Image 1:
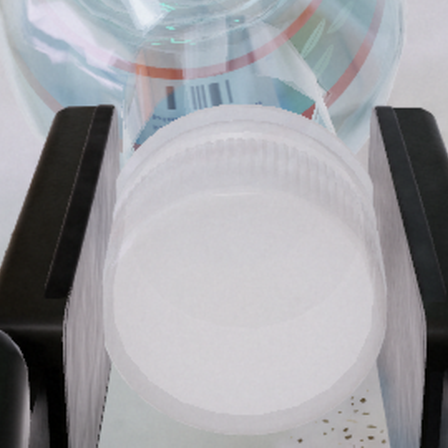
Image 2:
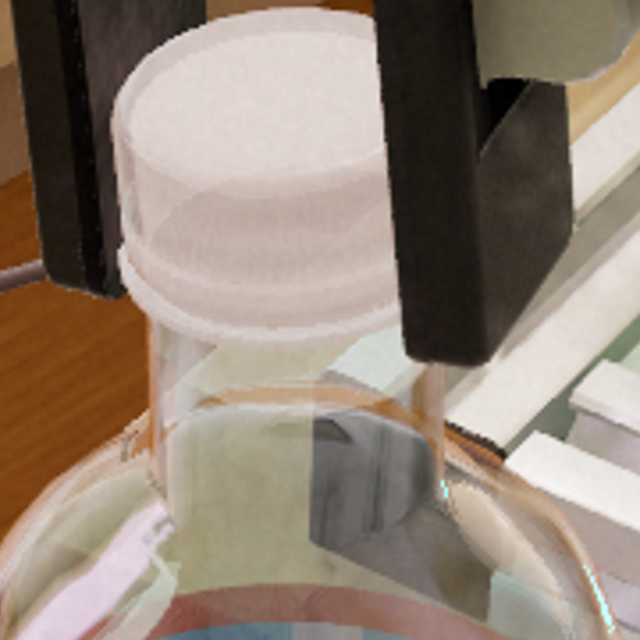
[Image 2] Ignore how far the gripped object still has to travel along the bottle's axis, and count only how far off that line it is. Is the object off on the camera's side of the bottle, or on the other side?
the camera's side
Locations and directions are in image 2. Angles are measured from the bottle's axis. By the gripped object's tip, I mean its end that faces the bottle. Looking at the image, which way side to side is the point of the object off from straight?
Right
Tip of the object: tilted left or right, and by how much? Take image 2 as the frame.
Right by 6°
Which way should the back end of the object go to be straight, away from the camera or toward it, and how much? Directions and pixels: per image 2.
Toward the camera, 3 degrees.
